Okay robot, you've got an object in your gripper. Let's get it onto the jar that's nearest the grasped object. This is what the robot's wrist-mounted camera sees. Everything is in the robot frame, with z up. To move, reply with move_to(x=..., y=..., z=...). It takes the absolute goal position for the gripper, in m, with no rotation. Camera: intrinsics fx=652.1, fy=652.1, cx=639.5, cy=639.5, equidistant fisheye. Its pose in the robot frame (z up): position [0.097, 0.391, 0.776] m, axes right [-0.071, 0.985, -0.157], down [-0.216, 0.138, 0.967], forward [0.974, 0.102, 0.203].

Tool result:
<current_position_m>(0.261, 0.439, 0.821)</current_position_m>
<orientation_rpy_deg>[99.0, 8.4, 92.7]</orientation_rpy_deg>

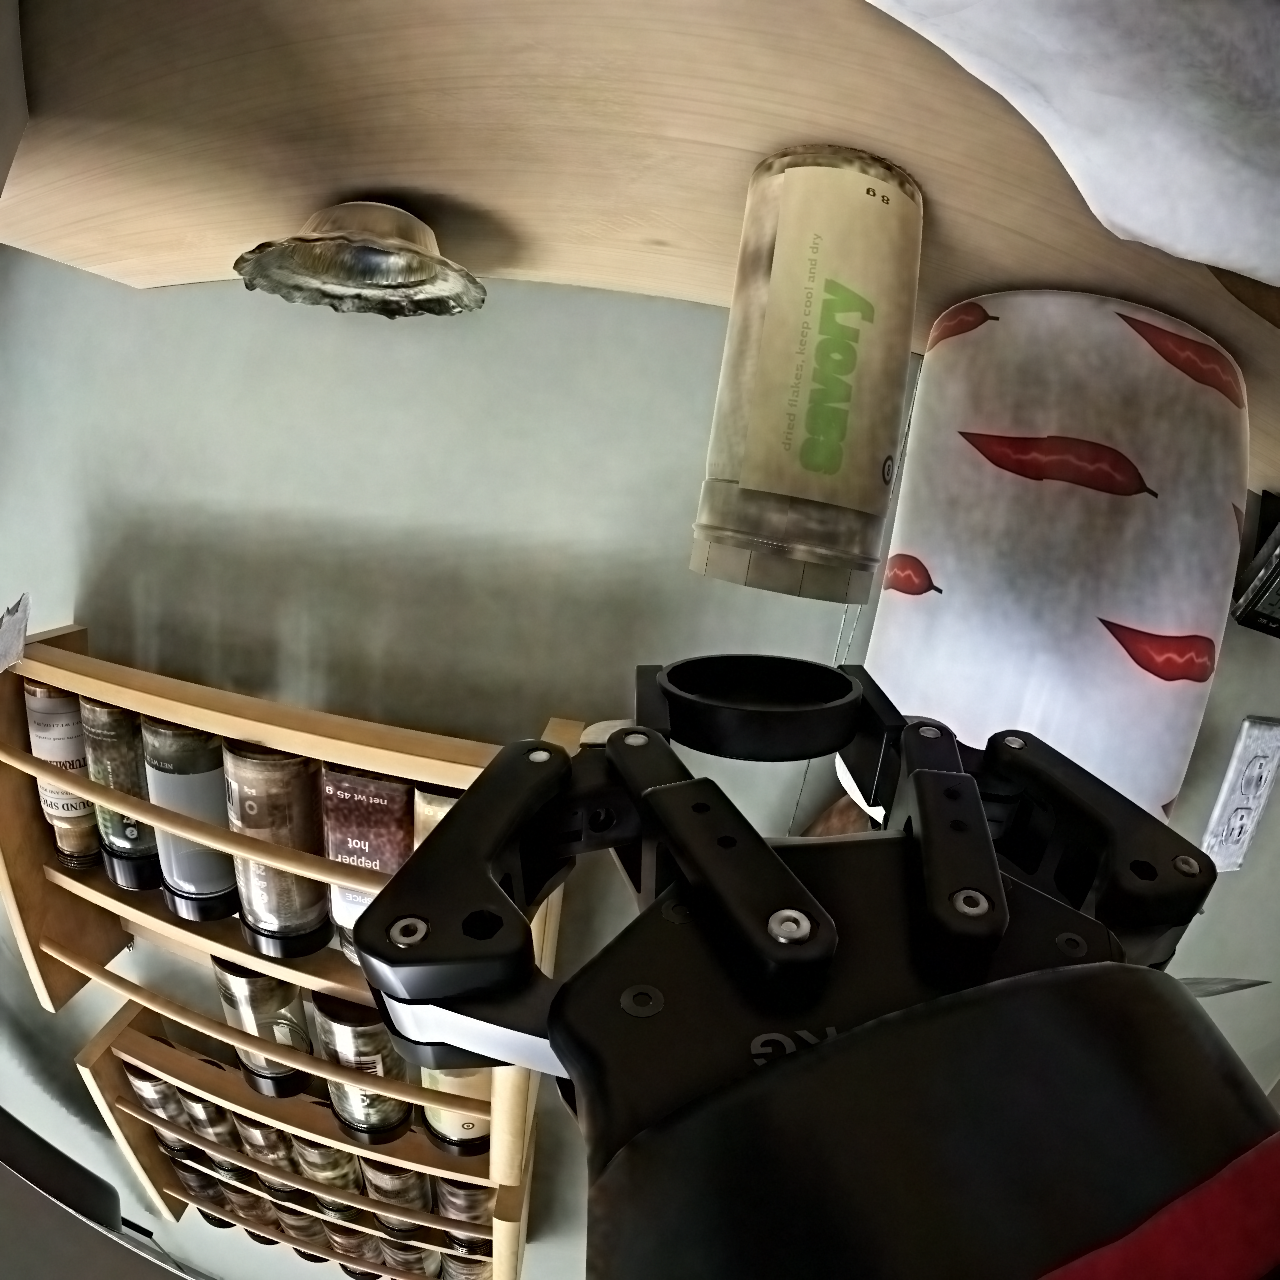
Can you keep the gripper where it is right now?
move_to(x=0.261, y=0.439, z=0.821)

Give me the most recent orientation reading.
[99.0, 8.4, 92.7]
